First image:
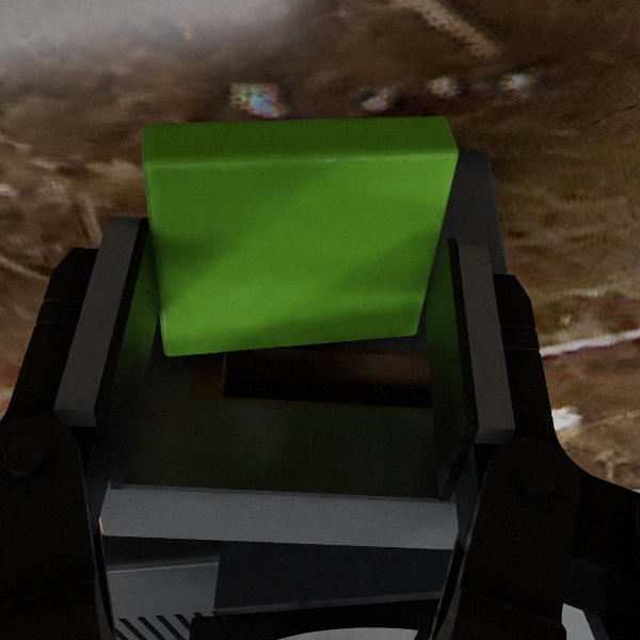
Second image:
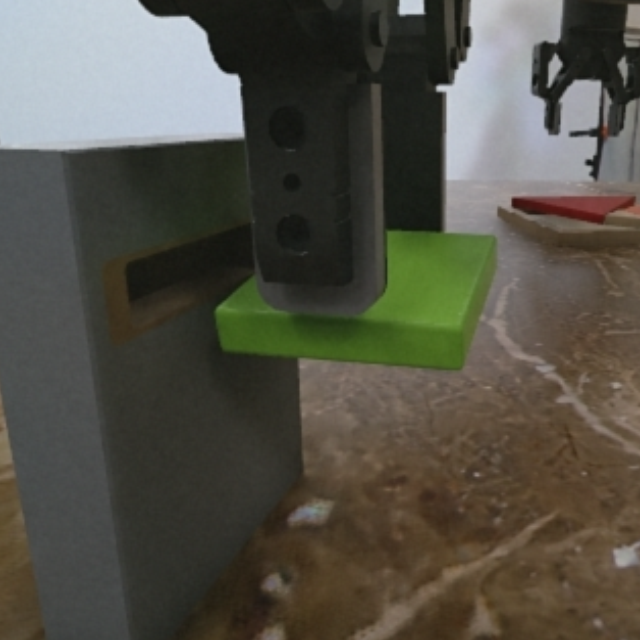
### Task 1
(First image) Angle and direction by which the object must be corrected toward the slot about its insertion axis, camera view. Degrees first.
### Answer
10° clockwise
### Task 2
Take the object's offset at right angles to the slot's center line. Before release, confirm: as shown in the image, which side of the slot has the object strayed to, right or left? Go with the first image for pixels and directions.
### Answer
Left
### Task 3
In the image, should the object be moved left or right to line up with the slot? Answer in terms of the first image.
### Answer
Right
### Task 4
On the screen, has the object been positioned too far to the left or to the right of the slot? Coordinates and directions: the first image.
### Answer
It has been positioned too far to the left.
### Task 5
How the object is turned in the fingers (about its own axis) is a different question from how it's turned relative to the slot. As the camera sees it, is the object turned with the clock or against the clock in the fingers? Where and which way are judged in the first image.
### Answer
against
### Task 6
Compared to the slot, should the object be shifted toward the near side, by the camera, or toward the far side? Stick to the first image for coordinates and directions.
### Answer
Toward the near side, 5 mm.
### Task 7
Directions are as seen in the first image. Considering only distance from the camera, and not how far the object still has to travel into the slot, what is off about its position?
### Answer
It is too far from the camera
